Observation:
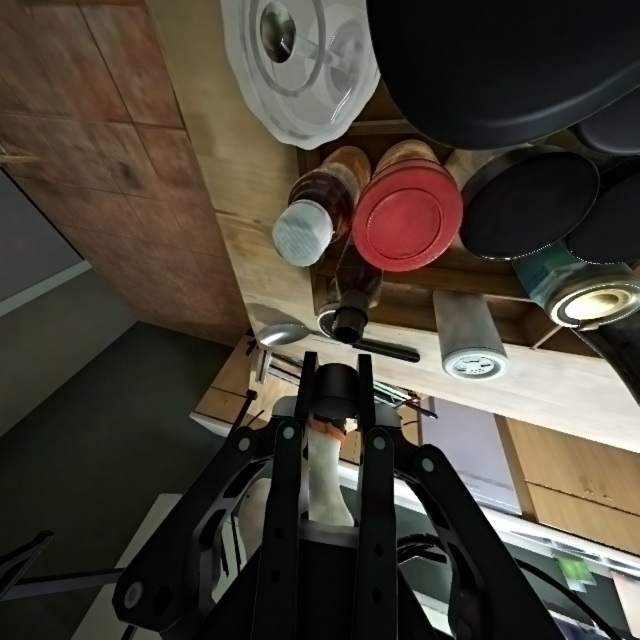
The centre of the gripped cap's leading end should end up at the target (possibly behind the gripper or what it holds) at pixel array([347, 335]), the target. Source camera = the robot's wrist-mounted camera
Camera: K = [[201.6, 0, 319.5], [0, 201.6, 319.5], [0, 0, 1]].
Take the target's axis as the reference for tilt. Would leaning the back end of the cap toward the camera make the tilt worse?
Yes
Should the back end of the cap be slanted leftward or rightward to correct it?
It should be slanted leftward.
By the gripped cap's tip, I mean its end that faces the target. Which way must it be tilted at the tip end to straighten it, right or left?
right
